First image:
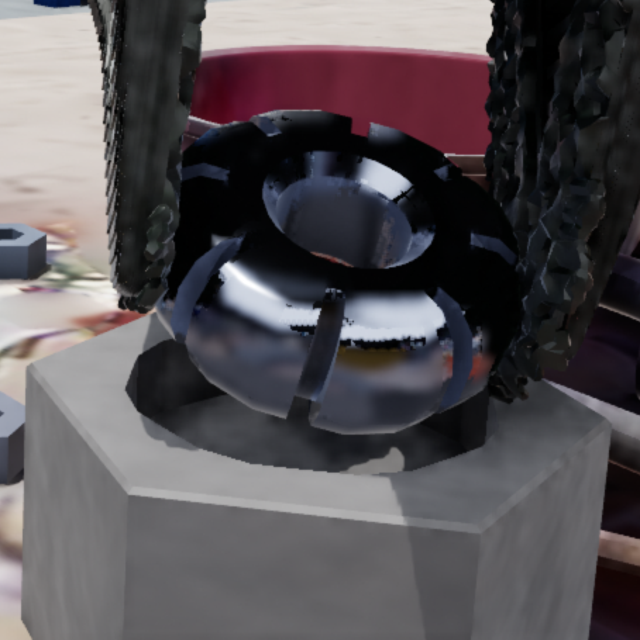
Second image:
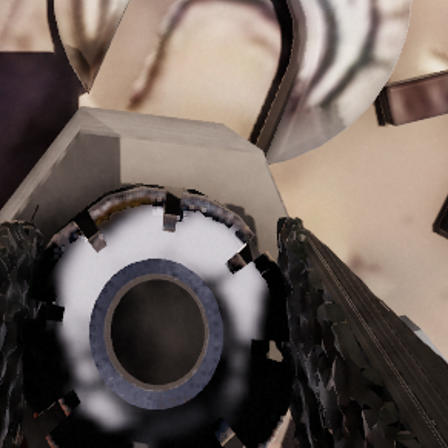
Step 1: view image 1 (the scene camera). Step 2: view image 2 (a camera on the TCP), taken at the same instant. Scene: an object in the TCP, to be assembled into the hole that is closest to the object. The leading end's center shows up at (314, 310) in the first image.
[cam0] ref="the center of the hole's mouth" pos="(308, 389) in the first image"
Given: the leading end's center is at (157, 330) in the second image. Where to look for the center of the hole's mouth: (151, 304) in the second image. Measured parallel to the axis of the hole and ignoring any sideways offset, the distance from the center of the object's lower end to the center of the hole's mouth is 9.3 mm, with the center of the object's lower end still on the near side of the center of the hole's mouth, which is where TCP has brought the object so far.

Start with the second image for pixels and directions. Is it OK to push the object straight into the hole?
No. Swing the object's rear end 26° farther from the camera, pivoting on its leading end. Then guide it straight in.
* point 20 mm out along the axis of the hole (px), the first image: (319, 217)
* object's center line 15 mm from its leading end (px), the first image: (347, 210)
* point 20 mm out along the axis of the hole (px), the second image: (167, 366)
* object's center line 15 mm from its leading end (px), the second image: (155, 330)
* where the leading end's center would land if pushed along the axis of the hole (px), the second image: (151, 304)
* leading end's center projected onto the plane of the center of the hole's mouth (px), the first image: (309, 389)
